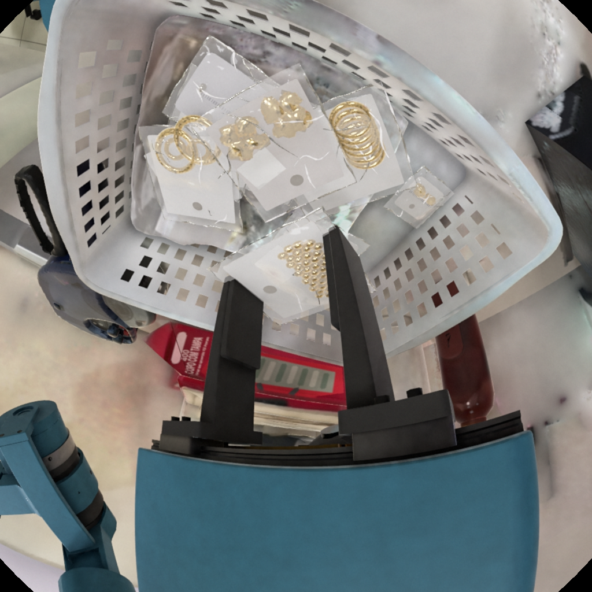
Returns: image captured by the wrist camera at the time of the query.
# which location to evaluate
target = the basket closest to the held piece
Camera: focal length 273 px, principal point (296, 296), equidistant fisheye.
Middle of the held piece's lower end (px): (288, 278)
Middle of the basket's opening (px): (278, 255)
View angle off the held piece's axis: 49°
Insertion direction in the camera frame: [0.07, -0.81, 0.58]
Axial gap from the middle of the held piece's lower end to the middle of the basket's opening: 5.3 mm
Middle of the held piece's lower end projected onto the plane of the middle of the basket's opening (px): (289, 270)
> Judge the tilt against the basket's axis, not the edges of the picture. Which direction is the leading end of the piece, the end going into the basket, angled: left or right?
left
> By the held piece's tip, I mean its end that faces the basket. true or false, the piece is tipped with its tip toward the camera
false
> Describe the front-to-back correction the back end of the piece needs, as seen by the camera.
Leaning away from the camera
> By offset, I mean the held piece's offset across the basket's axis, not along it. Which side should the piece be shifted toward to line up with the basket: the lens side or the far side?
the lens side
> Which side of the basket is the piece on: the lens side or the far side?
the far side
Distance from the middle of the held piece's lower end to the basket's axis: 11.4 mm
